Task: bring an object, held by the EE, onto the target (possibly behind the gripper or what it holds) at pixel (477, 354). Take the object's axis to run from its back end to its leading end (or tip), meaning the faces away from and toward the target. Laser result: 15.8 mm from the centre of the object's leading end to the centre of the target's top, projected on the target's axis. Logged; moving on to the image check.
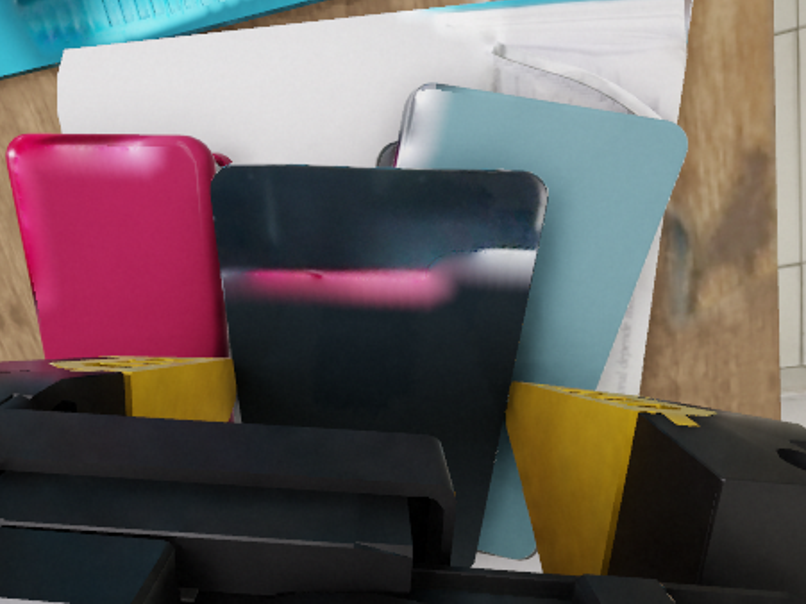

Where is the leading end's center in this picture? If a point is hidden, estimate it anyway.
[369, 409]

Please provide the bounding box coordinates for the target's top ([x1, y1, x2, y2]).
[326, 76, 701, 567]

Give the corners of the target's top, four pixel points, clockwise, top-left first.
[408, 76], [701, 124], [530, 567], [326, 510]

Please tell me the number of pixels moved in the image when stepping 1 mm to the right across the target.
3.2

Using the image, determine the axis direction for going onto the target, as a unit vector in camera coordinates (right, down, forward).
[0.16, -0.26, 0.95]

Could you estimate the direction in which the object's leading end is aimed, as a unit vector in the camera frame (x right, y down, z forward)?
[0.06, -0.41, 0.91]

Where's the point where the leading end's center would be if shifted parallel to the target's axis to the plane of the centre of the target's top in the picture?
[376, 382]

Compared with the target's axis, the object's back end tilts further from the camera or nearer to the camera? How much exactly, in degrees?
10 deg further

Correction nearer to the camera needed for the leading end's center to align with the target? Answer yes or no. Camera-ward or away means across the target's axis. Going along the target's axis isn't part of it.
yes

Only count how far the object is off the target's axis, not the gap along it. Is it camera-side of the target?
No.

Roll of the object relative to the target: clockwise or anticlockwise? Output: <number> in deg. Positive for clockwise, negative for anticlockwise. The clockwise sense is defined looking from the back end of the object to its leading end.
-8

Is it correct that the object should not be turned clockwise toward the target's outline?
No

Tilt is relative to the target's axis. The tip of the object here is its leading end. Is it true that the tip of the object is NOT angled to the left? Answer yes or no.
no

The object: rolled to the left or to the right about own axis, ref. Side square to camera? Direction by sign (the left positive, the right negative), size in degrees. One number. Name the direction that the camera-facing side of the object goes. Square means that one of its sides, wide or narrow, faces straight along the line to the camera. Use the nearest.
+1
